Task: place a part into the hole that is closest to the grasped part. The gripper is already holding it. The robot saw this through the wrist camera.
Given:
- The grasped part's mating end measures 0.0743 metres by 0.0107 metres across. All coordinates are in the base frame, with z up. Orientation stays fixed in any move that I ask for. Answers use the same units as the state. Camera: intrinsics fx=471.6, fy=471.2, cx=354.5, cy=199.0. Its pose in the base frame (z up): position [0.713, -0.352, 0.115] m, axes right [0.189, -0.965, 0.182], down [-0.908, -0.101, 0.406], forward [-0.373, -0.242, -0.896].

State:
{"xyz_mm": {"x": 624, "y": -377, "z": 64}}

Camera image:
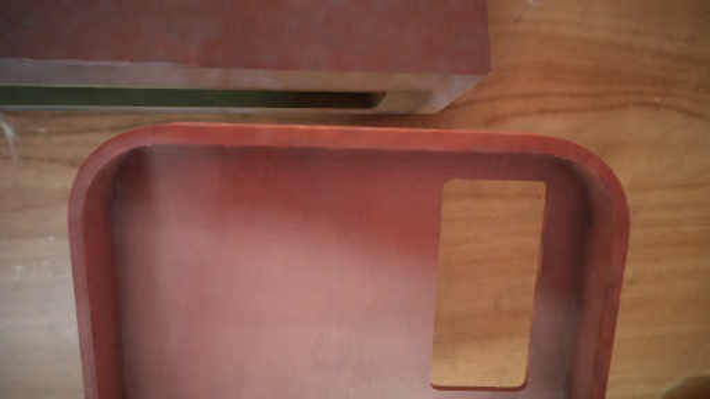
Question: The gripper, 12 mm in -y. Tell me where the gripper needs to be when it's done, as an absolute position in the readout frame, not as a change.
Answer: {"x": 624, "y": -389, "z": 64}
